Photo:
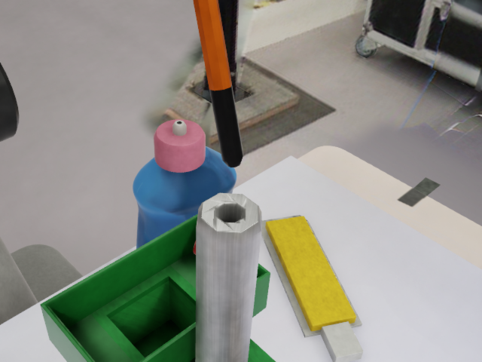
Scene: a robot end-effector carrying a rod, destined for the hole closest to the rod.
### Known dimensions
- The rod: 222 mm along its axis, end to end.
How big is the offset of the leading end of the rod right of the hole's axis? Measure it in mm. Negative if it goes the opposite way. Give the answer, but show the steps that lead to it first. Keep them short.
Leading end at (234, 165), hole at (230, 211)
Gap along the axis ≈ 22.0 mm
Pushed straight in, it lands at (231, 212)
Its miss has a component of 1.6 px right
Scale that way ≈ 2.72 px/mm
Offset = 1.6 / 2.72 = 0.6 mm
Answer: 0.6
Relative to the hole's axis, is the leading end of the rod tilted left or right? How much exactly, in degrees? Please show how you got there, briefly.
Leading end at (234, 165)
30 mm back along its center line: (219, 80)
If it were straight, that would be at (238, 88)
The difference has a component of 20.2 px left
At about 3.18 px/mm, that's 20.2 / 3.18 = 6.4 mm
Its top leans asin(6.4 / 30) = 12° that way, so its leading end points right
Answer: 12° right
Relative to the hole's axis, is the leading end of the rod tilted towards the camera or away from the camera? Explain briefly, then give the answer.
If it were straight, the rod would be seen about 52° from end-on
It's seen about 67° from end-on
Its top leans 67 - 52 = 15° away from the camera, so its leading end points towards the camera
Answer: towards
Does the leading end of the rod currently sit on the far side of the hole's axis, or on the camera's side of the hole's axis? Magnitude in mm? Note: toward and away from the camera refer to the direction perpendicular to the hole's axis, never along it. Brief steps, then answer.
Leading end at (234, 165), hole at (230, 211)
Gap along the axis ≈ 22.0 mm
Pushed straight in, it lands at (231, 212)
Its miss has a component of 1.3 px towards the camera
Scale that way ≈ 1.84 px/mm
Offset = 1.3 / 1.84 = 0.7 mm
Answer: 0.7 mm to the camera's side
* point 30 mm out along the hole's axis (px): (233, 145)
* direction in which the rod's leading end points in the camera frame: [0.15, 0.90, 0.41]
